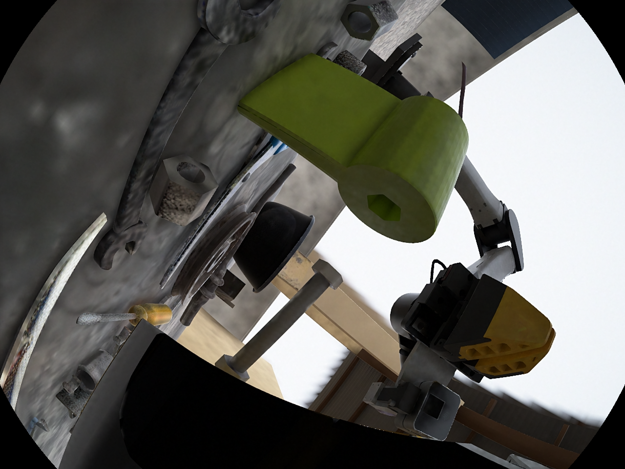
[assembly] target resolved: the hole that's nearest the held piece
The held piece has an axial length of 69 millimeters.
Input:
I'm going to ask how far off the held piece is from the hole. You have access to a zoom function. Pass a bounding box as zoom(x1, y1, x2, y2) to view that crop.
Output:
zoom(160, 100, 440, 380)
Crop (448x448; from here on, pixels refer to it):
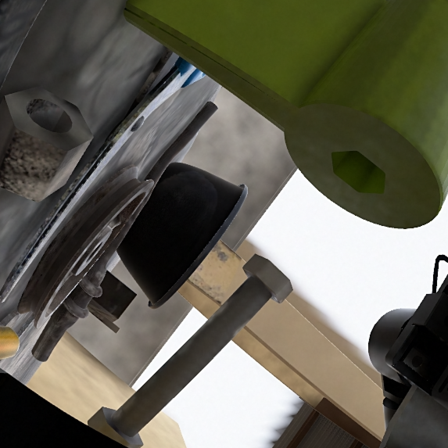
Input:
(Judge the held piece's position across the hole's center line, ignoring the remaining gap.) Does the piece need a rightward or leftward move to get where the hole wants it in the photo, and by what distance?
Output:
Rightward, 3 mm
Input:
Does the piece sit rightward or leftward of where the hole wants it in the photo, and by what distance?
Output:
Leftward, 3 mm
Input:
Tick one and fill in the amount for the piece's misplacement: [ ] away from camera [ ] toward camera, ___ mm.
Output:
Away from camera, 2 mm
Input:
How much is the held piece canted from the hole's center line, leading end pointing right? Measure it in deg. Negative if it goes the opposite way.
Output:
7.2
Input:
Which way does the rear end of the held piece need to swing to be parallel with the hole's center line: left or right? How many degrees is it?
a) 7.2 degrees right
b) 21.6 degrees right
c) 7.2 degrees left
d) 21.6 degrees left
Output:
a
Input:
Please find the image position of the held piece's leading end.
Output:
[274, 272]
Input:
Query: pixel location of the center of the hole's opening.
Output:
[358, 173]
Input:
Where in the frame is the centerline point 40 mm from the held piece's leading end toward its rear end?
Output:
[137, 412]
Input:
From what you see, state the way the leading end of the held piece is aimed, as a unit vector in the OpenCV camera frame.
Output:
[0.68, -0.68, 0.27]
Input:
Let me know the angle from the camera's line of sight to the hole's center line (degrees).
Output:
58.4 degrees
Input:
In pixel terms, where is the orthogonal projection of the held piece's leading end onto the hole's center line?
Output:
[287, 278]
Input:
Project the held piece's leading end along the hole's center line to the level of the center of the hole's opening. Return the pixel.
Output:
[344, 169]
